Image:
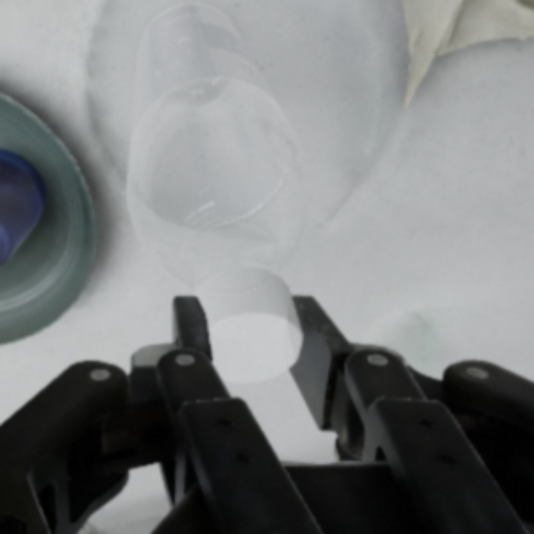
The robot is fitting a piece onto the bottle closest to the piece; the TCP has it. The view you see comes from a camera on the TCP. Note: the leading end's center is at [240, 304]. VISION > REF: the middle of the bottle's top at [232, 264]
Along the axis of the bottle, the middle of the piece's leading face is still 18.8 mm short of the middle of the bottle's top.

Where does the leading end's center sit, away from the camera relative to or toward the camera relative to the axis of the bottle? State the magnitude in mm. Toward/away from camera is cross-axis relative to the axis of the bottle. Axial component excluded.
away, 1.7 mm

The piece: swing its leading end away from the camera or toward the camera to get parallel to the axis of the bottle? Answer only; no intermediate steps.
away

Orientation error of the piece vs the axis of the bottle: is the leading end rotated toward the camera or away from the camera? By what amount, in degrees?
toward, 8°

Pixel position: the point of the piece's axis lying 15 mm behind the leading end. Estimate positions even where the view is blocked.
[247, 343]

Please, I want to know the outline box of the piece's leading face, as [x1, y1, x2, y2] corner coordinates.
[189, 267, 290, 338]

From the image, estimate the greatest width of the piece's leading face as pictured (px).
102 px

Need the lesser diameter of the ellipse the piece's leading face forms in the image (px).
70 px

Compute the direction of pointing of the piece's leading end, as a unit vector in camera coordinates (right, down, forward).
[0.00, -0.65, 0.76]

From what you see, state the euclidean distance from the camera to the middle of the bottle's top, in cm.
18.9 cm

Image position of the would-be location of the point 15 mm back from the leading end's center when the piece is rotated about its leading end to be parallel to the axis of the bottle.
[247, 338]

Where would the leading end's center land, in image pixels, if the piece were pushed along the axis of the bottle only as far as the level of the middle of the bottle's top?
[232, 268]

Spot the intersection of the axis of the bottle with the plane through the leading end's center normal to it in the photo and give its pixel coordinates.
[240, 300]
